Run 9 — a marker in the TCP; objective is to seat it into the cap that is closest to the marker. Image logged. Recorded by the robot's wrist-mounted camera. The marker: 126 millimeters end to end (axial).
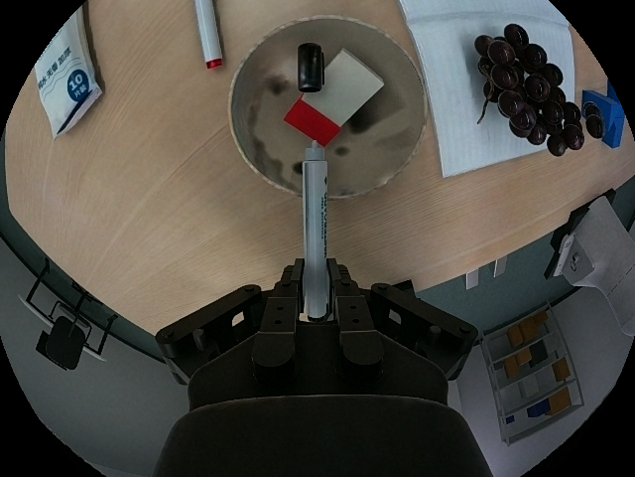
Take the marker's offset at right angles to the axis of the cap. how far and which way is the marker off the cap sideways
2 mm right
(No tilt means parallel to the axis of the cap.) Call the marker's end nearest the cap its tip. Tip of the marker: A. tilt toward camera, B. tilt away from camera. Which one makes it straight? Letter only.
A
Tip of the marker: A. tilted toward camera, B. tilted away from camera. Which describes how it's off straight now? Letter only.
B
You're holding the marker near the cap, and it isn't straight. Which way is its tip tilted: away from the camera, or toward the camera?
away
